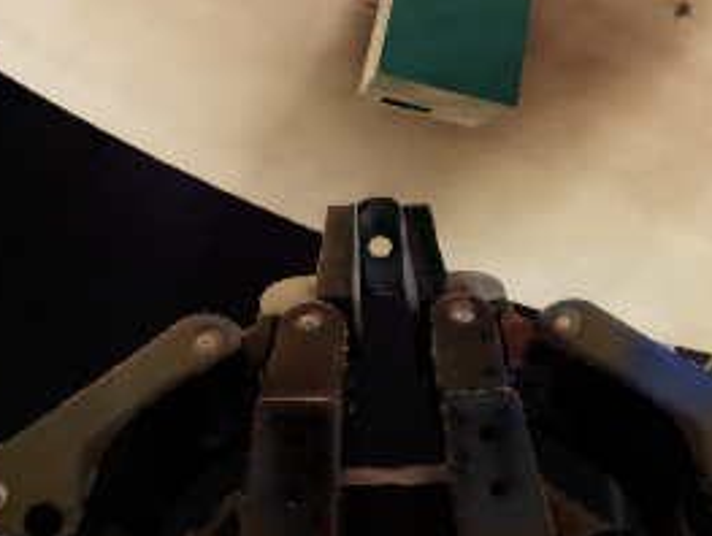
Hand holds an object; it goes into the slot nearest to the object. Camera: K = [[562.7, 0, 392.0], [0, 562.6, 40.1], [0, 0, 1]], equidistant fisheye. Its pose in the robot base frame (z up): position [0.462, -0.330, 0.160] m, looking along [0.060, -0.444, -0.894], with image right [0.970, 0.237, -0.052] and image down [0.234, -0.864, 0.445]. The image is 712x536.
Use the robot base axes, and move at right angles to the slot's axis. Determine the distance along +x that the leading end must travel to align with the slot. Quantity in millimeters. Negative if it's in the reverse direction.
2
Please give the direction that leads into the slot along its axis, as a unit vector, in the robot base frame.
[0.00, 0.70, -0.72]
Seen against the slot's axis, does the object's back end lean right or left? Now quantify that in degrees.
right, 15°
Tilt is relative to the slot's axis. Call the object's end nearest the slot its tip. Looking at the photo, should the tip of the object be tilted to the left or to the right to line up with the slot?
To the right.
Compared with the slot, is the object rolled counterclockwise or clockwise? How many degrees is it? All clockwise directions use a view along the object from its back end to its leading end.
Hard to tell from this view: somewhere between 7° counterclockwise and 35° counterclockwise. A closer look or another angle would help.
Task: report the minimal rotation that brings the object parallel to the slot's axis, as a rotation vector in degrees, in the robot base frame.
[1, -11, -10]
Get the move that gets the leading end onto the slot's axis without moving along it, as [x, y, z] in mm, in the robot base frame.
[2.0, 1.8, 1.7]
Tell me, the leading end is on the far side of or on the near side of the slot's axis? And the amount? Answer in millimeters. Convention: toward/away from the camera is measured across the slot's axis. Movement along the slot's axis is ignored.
Hard to tell from this view: somewhere between 8 mm to the near side and 5 mm to the far side. I'd look again from closer, or from another side.
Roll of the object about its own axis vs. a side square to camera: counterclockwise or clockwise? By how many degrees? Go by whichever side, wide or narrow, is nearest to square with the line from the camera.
Hard to tell from this view: probably between 7° clockwise and 20° counterclockwise. I'd look again from closer, or from another side.
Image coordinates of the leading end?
(378, 197)
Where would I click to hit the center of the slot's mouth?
(406, 105)
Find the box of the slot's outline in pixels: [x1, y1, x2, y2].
[379, 97, 433, 113]
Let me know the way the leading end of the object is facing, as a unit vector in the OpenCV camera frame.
[-0.05, -0.95, 0.32]
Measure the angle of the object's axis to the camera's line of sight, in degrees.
87°
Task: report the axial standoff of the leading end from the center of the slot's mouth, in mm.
25 mm
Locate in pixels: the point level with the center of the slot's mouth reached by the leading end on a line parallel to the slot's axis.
(397, 106)
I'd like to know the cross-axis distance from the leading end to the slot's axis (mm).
3 mm
